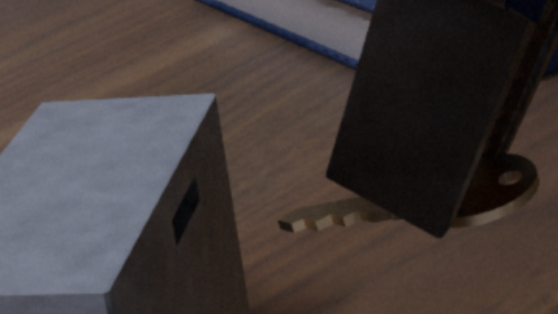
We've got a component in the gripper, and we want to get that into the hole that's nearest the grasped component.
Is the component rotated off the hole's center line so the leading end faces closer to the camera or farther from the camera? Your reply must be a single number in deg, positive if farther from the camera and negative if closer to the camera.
5

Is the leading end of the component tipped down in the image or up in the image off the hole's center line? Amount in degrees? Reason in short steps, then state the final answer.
Leading end at (279, 223)
30 mm back along its center line: (446, 194)
If it were straight, that would be at (451, 218)
The difference has a component of 24.4 px up in the image
At about 5.9 px/mm, that's 24.4 / 5.9 = 4.1 mm
Its rear end leans asin(4.1 / 30) = 8° that way, so its leading end points down in the image
So: down, 8°

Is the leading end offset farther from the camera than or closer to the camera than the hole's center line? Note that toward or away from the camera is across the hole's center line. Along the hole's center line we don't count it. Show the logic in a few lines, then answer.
Leading end at (279, 223), hole at (186, 209)
Gap along the axis ≈ 18.2 mm
Pushed straight in, it lands at (179, 226)
Its miss has a component of 7.2 px closer to the camera
Scale that way ≈ 1.56 px/mm
Offset = 7.2 / 1.56 = 4.6 mm
So: closer

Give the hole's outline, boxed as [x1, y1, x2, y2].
[171, 174, 199, 247]

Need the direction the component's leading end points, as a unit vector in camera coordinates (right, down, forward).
[-0.93, 0.17, 0.34]

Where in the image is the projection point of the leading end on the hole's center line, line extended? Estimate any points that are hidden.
(284, 206)
